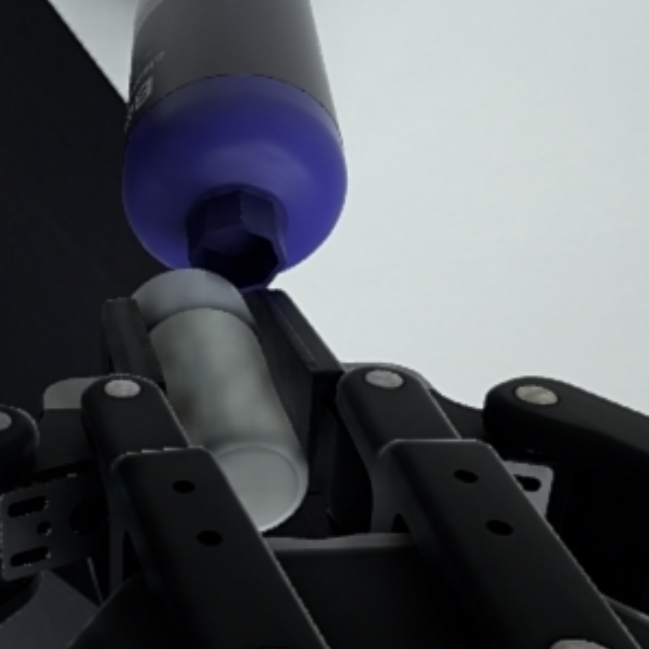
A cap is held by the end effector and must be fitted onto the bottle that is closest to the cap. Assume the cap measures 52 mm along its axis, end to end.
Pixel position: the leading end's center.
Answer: (183, 325)

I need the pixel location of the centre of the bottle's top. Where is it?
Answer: (236, 260)

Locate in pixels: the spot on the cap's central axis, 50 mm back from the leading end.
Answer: (244, 483)

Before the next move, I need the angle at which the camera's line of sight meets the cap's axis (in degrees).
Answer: 29.7 degrees

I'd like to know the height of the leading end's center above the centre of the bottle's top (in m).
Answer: 0.0154 m

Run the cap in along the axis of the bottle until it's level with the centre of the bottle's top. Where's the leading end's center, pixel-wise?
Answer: (183, 272)

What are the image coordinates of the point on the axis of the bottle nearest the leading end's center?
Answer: (240, 313)

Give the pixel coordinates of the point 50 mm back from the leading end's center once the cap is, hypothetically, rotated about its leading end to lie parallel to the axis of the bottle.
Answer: (183, 553)

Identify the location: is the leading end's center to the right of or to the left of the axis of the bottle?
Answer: Left

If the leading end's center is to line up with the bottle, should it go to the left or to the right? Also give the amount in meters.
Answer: Right, 0.0110 m

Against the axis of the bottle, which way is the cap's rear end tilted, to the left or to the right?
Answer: Right

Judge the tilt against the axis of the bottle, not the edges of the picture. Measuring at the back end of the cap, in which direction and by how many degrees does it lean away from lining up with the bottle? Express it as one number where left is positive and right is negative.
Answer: -11.0°

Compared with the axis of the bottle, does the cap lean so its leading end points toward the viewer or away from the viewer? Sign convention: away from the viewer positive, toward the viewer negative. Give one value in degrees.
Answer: 17.0

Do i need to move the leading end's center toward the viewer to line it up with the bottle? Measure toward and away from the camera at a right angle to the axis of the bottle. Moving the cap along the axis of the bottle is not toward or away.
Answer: Yes

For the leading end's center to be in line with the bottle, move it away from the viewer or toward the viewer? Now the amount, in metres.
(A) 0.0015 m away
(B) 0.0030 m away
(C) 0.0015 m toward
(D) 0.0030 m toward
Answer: D
